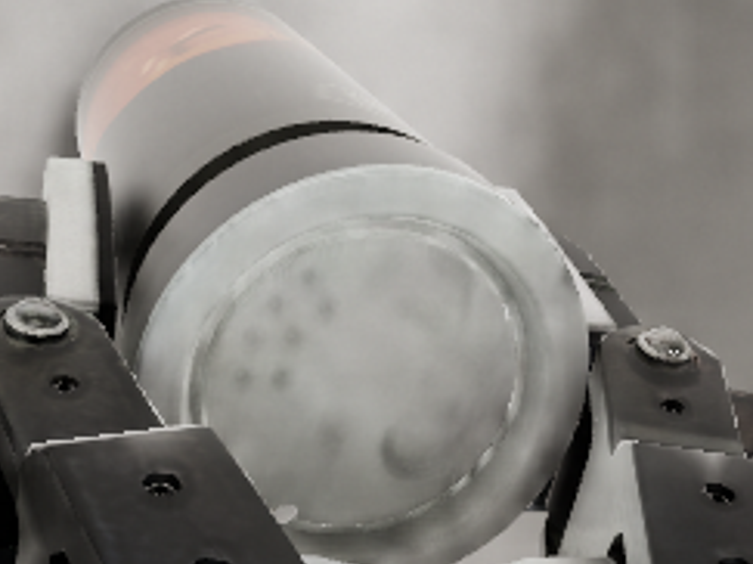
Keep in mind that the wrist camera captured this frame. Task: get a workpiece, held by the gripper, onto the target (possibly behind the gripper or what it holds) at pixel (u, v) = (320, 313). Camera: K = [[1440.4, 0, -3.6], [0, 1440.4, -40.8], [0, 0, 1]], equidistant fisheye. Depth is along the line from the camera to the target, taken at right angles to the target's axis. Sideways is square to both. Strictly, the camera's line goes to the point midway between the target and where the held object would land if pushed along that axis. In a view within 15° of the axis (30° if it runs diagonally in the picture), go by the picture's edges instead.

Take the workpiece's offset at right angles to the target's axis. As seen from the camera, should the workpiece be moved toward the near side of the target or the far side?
far
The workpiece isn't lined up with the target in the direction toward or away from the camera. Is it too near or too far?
Too near
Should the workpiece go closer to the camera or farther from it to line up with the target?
Farther
